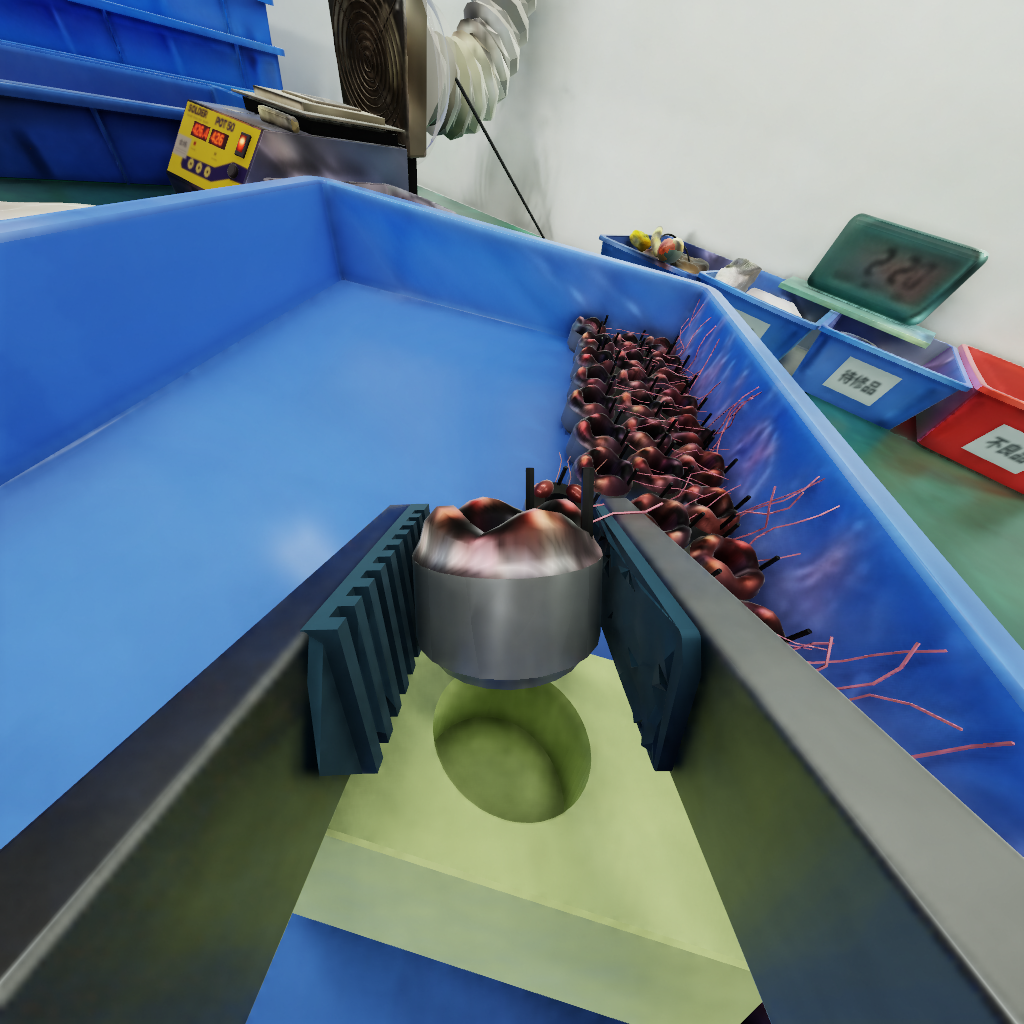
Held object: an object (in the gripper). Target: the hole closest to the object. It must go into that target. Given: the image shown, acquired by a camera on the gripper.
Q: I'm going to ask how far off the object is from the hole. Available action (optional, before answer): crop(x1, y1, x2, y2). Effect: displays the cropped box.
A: crop(140, 250, 710, 820)
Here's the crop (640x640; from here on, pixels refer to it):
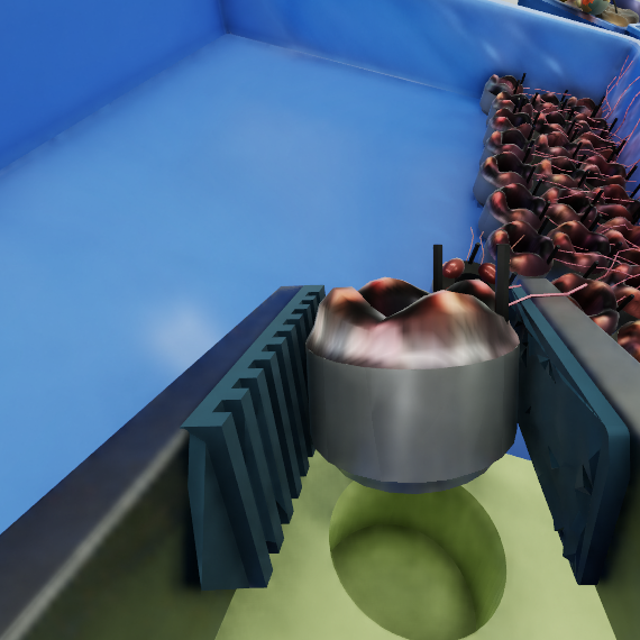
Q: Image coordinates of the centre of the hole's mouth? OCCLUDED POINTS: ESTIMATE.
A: (419, 533)
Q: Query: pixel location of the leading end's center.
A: (414, 437)
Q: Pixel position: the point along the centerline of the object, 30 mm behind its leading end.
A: (412, 272)
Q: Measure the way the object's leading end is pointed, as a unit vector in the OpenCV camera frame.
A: [0.01, 0.99, 0.14]
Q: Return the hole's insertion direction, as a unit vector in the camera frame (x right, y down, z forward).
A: [-0.25, 0.92, 0.30]
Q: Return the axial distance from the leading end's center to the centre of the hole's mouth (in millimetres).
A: 25 mm
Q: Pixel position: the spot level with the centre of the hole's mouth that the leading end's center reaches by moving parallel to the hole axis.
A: (383, 537)
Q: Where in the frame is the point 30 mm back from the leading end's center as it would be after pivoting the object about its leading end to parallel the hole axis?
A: (461, 283)
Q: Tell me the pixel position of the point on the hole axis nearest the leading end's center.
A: (452, 437)
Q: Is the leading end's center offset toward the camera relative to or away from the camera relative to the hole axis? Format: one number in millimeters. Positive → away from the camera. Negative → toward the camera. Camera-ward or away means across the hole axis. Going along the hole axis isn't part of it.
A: -4
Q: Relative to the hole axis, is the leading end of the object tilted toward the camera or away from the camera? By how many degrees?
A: Toward, 6°
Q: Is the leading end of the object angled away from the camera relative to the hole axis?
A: No
